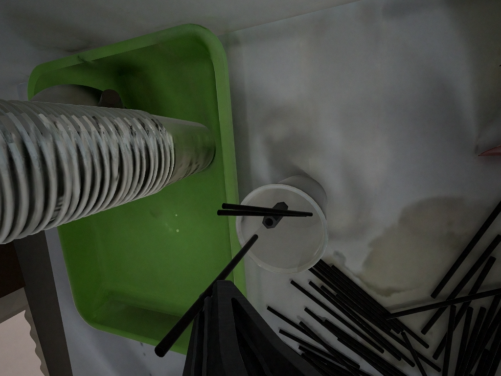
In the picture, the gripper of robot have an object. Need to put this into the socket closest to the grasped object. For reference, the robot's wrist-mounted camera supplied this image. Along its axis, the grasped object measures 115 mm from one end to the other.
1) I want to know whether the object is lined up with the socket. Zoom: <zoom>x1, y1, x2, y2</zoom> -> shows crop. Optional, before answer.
<zoom>210, 180, 310, 280</zoom>
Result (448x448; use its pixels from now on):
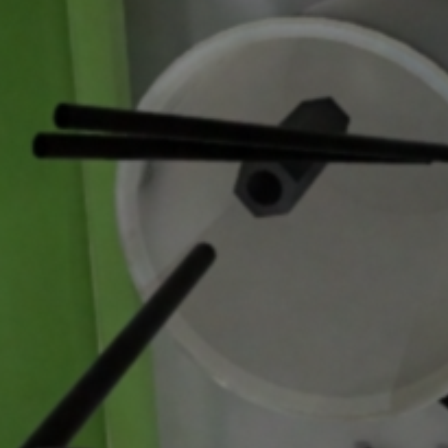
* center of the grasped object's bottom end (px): (204, 254)
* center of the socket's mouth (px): (264, 187)
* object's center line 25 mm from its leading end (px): (156, 311)
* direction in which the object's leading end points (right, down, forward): [0.31, -0.17, 0.94]
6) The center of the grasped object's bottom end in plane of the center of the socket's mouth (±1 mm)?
no
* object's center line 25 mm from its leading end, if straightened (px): (148, 316)
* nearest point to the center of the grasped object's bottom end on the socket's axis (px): (204, 254)
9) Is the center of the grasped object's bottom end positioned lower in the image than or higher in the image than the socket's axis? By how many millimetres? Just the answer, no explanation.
0.1 mm higher
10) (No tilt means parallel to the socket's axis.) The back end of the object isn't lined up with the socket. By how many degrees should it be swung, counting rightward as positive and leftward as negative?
-3°
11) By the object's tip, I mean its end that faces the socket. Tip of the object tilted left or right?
Left
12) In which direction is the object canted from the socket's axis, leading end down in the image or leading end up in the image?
down
